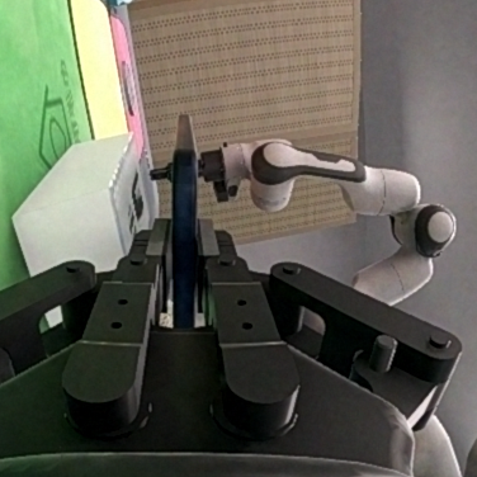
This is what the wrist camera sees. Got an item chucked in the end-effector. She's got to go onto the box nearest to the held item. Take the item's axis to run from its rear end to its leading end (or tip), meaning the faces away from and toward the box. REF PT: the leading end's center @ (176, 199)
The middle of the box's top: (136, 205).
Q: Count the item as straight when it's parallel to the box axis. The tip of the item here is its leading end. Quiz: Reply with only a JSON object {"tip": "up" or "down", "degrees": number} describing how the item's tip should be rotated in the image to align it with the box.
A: {"tip": "down", "degrees": 9.6}
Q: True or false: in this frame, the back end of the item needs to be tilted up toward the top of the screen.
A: True
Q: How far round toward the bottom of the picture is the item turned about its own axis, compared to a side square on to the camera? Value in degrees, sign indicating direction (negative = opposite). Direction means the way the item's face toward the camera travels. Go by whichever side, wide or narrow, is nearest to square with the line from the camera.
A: 17.5
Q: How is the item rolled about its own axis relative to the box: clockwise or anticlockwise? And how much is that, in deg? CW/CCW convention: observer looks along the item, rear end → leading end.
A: clockwise, 2.0 degrees
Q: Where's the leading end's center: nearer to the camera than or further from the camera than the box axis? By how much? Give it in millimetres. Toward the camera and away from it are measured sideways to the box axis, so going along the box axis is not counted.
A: Hard to tell from this view: probably between 16.0 mm nearer and 8.0 mm further. A closer look or another angle would help.
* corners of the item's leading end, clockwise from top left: (178, 112), (178, 216), (172, 358), (171, 157)
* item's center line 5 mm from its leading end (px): (184, 199)
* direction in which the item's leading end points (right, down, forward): [-1.00, -0.01, -0.02]
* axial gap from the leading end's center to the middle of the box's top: 22.5 mm
